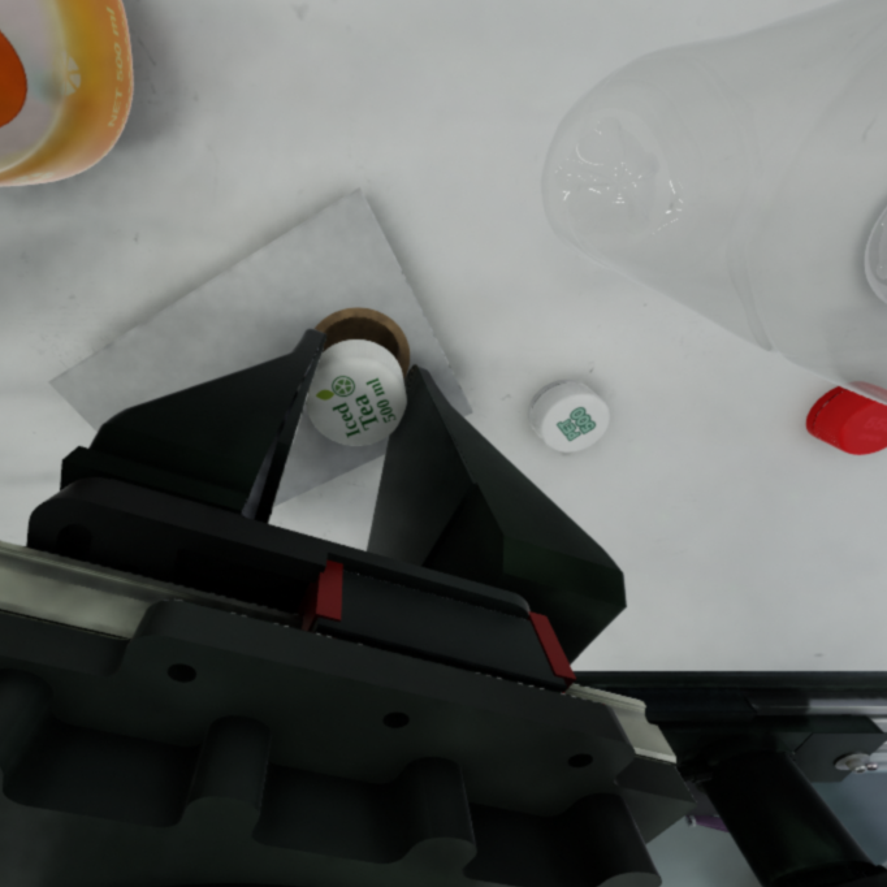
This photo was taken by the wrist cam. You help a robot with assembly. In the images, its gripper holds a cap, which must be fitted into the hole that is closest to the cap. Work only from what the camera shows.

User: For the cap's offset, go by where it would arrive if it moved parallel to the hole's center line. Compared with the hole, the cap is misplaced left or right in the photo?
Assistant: Left
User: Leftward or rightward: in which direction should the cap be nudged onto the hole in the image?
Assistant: Rightward
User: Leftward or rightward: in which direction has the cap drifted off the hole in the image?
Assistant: Leftward
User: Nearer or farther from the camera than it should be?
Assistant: farther
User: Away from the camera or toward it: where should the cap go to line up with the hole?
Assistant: Toward it
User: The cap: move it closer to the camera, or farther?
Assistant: Closer
